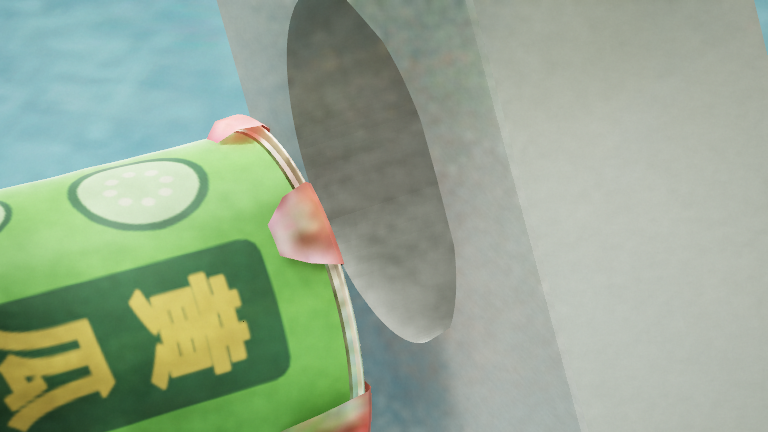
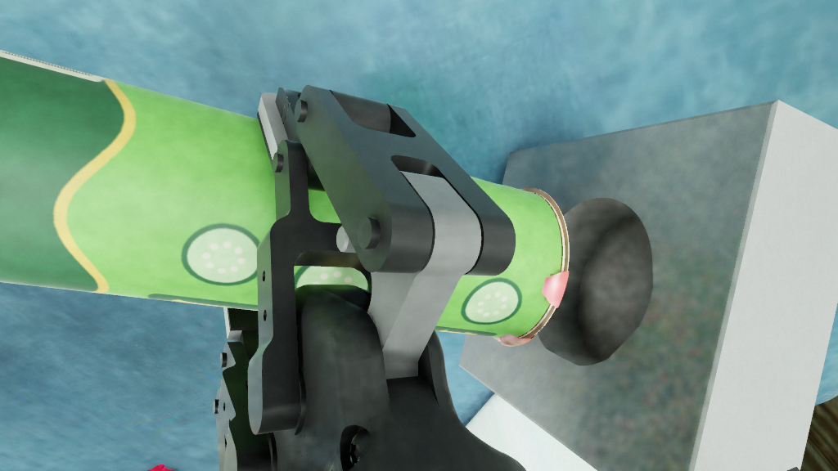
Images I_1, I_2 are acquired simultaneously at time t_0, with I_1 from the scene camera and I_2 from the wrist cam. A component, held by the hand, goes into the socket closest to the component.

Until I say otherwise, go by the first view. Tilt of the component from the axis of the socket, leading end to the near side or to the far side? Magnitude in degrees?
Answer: 3 degrees to the far side

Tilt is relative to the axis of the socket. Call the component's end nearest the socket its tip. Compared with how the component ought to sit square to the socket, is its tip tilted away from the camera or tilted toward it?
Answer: Away from the camera

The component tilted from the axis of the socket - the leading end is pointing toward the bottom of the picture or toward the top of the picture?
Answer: Down
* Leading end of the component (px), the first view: (288, 300)
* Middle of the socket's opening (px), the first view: (365, 169)
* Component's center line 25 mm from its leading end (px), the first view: (160, 337)
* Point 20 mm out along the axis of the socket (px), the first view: (267, 200)
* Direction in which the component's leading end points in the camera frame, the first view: [0.89, -0.24, 0.39]
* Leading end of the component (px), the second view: (514, 266)
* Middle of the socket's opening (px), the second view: (582, 280)
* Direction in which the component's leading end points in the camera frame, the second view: [0.90, 0.18, 0.40]
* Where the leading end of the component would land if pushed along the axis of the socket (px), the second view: (554, 276)
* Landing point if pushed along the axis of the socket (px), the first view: (393, 263)

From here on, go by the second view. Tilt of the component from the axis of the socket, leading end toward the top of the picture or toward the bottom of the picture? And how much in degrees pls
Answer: 3 degrees up

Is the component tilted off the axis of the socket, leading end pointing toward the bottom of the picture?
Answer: No
